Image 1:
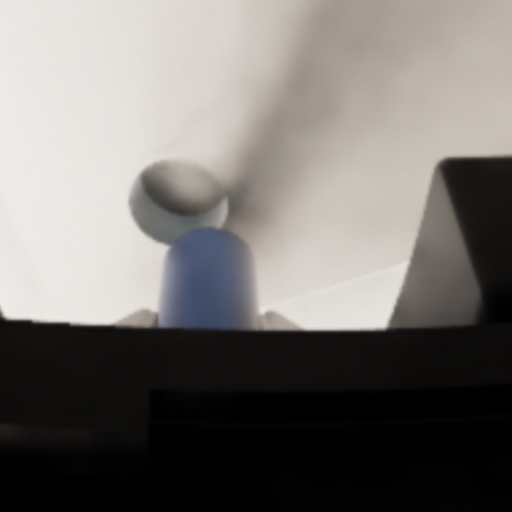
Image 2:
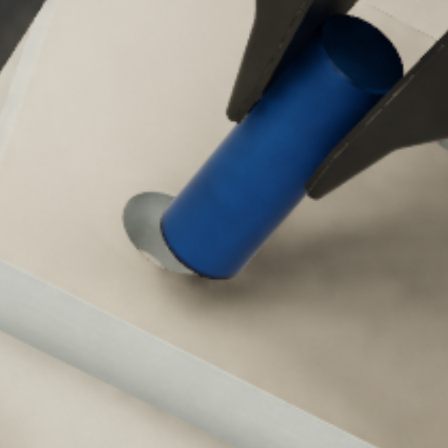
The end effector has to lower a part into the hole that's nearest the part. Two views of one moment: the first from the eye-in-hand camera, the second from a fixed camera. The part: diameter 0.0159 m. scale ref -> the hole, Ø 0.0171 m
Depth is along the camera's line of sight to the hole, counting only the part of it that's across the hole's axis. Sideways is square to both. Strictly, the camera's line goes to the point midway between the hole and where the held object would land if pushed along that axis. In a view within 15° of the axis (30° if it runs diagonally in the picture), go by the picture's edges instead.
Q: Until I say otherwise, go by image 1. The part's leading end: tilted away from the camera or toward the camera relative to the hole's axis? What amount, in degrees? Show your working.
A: Leading end at (209, 267)
20 mm back along its center line: (208, 322)
If it were straight, that would be at (199, 324)
The difference has a component of 3.3 px toward the camera
At about 5.45 px/mm, that's 3.3 / 5.45 = 0.6 mm
Its tail end leans asin(0.6 / 20) = 2° that way, so its leading end points away from the camera
Answer: Away, 2 degrees
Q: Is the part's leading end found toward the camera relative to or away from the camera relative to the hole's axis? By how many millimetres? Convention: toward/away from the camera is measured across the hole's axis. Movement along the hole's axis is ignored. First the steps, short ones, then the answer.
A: Image 1: leading end at (209, 267), hole at (177, 203)
Image 2: leading end at (201, 242), hole at (170, 232)
Let g be the gap along the axis, d the offset away from image 1's camera, and s the offset to the right in image 1
s ≈ 7.7 mm
In image 1 it looks 9.4 mm out along the axis: 0.41 g + 0.91 d - 0.04 s = 9.4
In image 2 it looks 1.5 mm out along the axis: 0.76 g - 0.61 d - 0.22 s = 1.5
Solving: g = 9.4 mm, d = 6.4 mm
Answer: Away, 6.4 mm
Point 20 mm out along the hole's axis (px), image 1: (164, 251)
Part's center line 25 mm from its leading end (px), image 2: (279, 149)
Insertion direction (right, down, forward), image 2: [-0.48, 0.62, 0.62]
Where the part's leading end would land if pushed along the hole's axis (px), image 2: (175, 278)
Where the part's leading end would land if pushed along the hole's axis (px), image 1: (213, 244)
